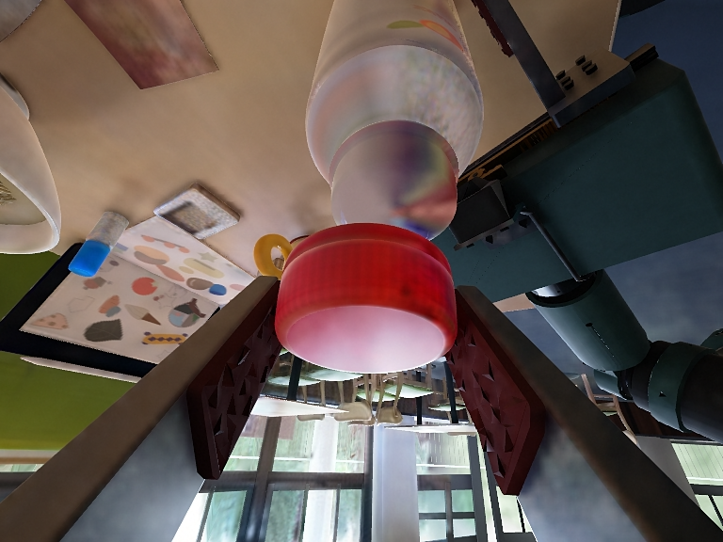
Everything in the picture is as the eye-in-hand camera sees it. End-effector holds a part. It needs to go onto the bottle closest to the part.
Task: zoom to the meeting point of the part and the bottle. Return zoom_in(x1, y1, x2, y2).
zoom_in(220, 70, 560, 410)
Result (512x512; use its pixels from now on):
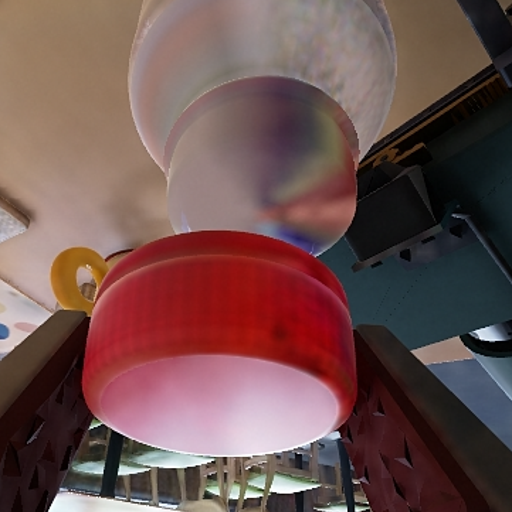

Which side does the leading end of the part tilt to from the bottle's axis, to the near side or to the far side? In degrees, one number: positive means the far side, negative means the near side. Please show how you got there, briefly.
If it were straight, the part would be seen about 60° from end-on
It's seen about 54° from end-on
Its rear end leans 60 - 54 = 6° to the near side, so its leading end points to the far side
So: +6

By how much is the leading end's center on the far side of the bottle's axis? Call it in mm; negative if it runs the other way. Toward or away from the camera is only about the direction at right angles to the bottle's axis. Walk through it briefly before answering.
Leading end at (220, 319), bottle at (259, 215)
Gap along the axis ≈ 22.2 mm
Pushed straight on, it lands at (225, 221)
Its miss has a component of 5.7 px to the far side
Scale that way ≈ 3.58 px/mm
Offset = 5.7 / 3.58 = 1.6 mm
So: +1.6

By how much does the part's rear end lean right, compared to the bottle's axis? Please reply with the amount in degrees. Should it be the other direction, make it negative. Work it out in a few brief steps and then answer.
Leading end at (220, 319)
10 mm back along its center line: (219, 371)
If it were straight, that would be at (218, 374)
The difference has a component of 0.9 px right
At about 6.42 px/mm, that's 0.9 / 6.42 = 0.1 mm
Its rear end leans asin(0.1 / 10) = 1° that way, so its leading end points left
So: +1
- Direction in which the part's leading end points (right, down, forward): [0.04, -0.79, 0.62]
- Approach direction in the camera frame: [0.05, -0.85, 0.53]
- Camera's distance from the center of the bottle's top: 8.5 cm
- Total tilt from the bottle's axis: 6 degrees
